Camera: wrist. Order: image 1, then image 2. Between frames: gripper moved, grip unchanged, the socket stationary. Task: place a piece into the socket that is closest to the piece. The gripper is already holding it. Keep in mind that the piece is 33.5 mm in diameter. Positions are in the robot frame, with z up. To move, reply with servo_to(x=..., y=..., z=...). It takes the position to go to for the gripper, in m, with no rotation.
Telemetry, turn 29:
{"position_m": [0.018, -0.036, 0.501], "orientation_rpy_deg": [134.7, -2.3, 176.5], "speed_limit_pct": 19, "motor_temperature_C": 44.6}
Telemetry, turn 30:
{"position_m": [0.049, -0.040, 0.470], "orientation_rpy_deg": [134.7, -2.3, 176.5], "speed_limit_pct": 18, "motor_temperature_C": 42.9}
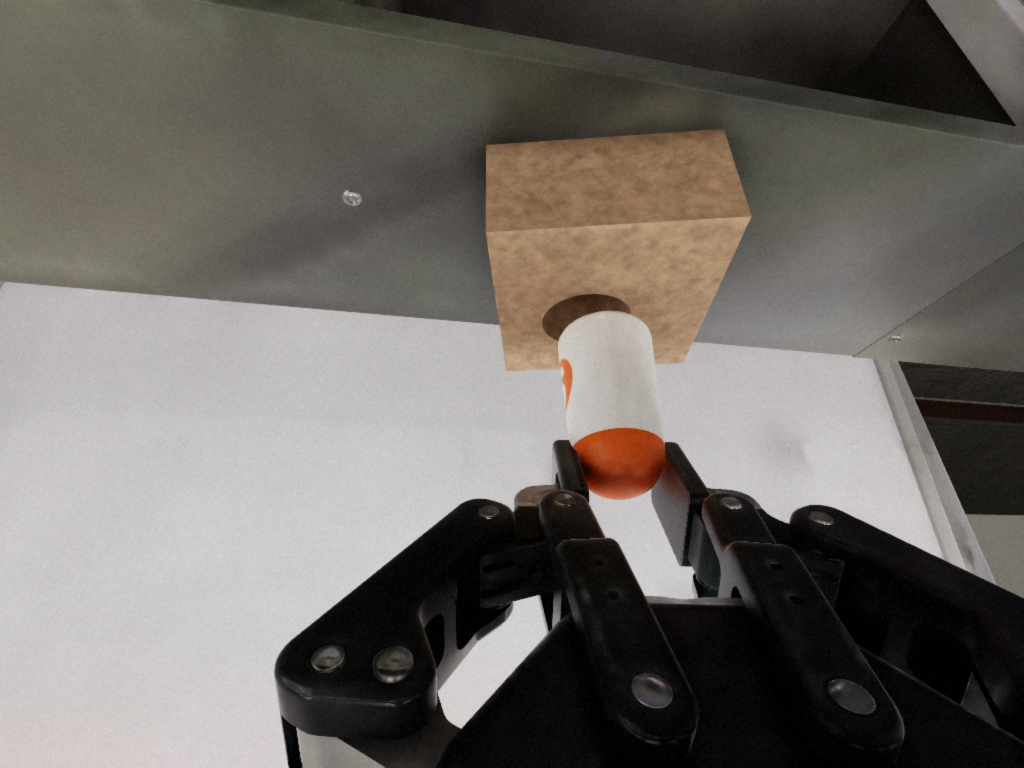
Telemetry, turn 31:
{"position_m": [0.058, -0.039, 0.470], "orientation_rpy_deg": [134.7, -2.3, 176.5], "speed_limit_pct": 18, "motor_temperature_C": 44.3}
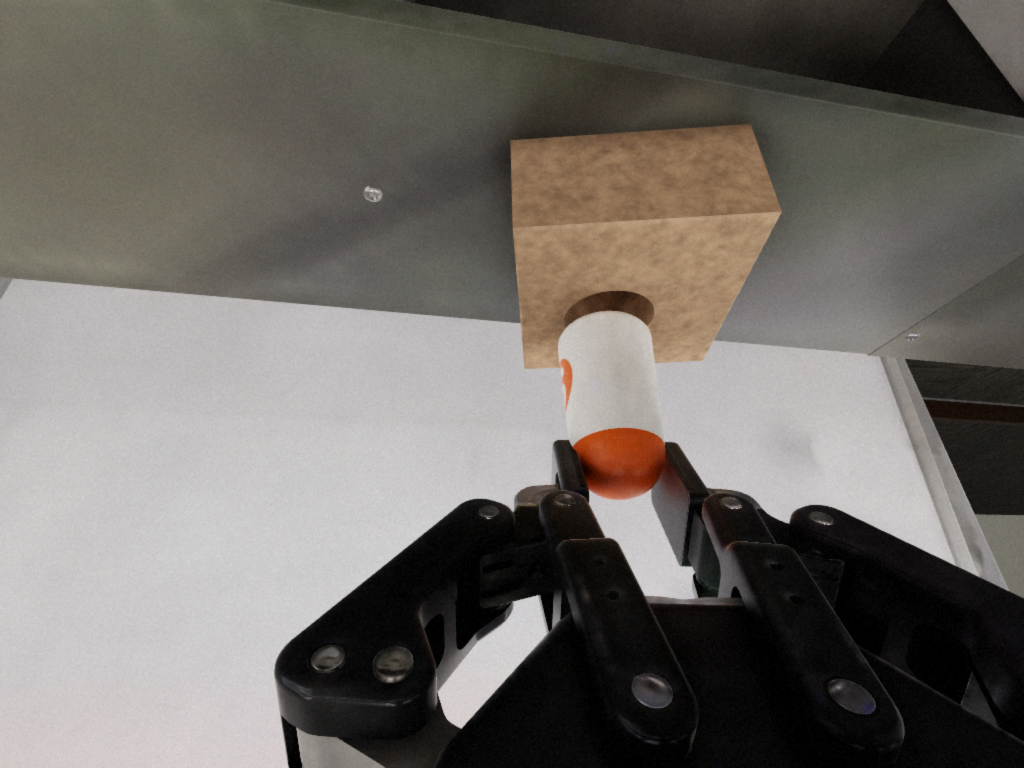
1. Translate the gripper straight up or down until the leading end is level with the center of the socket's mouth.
servo_to(x=0.058, y=-0.039, z=0.457)
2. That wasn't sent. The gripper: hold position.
servo_to(x=0.058, y=-0.039, z=0.470)
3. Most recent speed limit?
18%
